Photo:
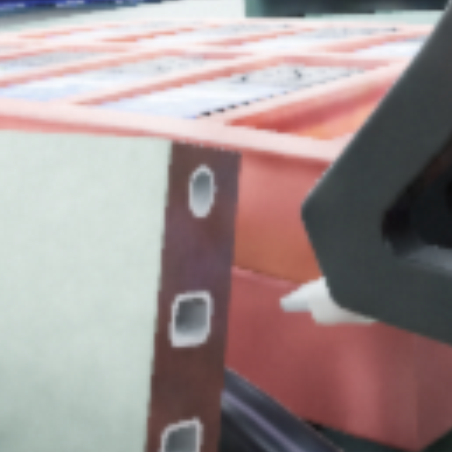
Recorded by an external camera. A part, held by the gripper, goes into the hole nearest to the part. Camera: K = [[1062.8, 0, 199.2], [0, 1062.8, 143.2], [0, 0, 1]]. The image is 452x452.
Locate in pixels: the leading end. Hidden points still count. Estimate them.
[294, 297]
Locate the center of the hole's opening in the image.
[191, 319]
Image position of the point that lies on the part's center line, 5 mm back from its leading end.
[321, 296]
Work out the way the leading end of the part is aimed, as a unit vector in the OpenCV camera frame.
[-0.67, 0.13, 0.73]
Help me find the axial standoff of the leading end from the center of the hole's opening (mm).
18.2 mm
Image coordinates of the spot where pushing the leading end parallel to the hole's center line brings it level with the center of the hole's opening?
[184, 283]
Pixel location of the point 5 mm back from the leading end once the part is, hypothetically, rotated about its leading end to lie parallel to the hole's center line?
[327, 301]
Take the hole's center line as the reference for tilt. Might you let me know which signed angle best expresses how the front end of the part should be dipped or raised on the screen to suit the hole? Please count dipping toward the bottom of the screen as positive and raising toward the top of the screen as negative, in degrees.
-6°
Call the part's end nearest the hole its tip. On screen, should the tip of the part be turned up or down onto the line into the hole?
up
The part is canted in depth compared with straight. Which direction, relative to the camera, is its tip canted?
Away from the camera
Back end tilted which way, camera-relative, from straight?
Toward the camera.
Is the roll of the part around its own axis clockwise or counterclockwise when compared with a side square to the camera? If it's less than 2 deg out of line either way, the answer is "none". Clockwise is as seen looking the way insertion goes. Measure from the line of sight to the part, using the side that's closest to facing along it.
counterclockwise
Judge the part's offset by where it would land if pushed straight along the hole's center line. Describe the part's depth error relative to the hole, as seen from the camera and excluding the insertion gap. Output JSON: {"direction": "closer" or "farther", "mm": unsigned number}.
{"direction": "closer", "mm": 3.5}
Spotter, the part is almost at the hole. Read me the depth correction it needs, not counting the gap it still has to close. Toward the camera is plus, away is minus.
-3.5 mm
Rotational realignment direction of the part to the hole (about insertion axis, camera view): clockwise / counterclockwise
clockwise
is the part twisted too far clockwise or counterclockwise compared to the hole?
counterclockwise
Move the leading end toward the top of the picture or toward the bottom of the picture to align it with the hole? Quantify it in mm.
down, 5.2 mm
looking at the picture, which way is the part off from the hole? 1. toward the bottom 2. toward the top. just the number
2
